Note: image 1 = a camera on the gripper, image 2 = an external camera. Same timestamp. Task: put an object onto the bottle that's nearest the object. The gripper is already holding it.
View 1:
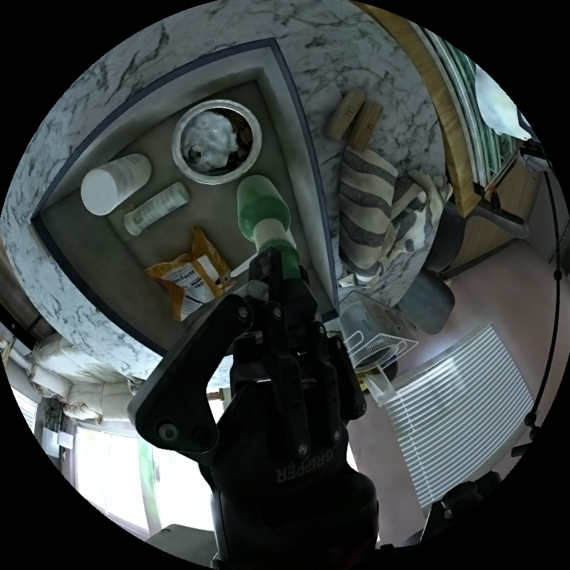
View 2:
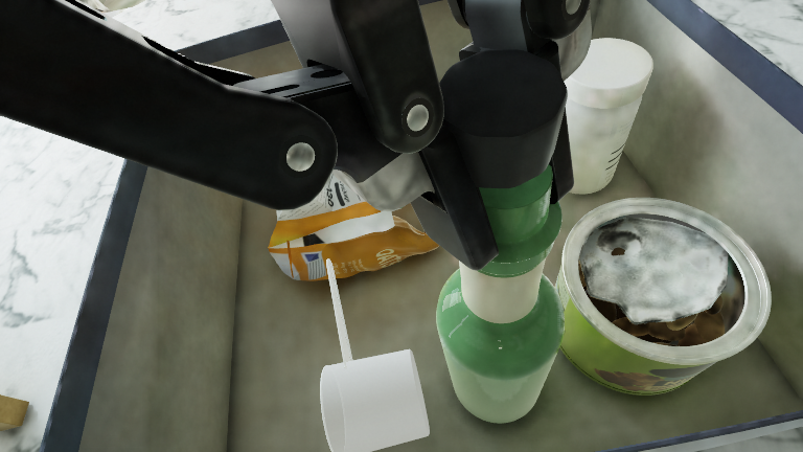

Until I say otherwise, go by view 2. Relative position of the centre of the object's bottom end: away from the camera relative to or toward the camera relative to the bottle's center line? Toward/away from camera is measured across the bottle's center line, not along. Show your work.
View 2: leading end at (495, 145), bottle at (505, 172)
View 1: leading end at (289, 292), bottle at (284, 279)
Let g be the gap along the axis, d the offset away from view 2's camera, and s the offset to the right in view 2
s ≈ -2.1 mm
In view 2 it looks 5.5 mm out along the axis: 0.66 g + 0.75 d + 0.01 s = 5.5
In view 1 it looks 8.0 mm out along the axis: 0.68 g - 0.2 d - 0.7 s = 8.0
Solving: g = 9.3 mm, d = -0.9 mm
=> Toward
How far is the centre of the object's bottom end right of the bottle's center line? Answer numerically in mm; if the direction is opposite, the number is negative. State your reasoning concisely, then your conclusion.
Leading end at (495, 145), bottle at (505, 172)
Gap along the axis ≈ 9.3 mm
Pushed straight on, it lands at (495, 175)
Its miss has a component of 9.9 px left
Scale that way ≈ 4.64 px/mm
Offset = 9.9 / 4.64 = 2.1 mm
=> -2.1
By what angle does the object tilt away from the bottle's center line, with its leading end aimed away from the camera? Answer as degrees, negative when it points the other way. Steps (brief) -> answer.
If it were straight, the object would be seen about 45° from end-on
It's seen about 41° from end-on
Its tail end leans 45 - 41 = 4° toward the camera, so its leading end points away from the camera
=> 4
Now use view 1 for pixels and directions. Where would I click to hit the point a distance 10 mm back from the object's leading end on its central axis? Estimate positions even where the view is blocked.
(294, 305)
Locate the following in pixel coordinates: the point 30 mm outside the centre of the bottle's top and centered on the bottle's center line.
(297, 319)
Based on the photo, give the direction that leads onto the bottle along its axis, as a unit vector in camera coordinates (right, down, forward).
[-0.22, -0.67, 0.71]
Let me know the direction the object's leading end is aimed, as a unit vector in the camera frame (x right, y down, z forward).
[-0.28, -0.65, 0.71]
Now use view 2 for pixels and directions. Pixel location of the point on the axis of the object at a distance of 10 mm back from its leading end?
(497, 108)
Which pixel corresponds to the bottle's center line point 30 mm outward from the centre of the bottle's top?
(511, 50)
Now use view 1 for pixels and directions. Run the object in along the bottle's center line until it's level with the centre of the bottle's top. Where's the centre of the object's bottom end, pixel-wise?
(285, 281)
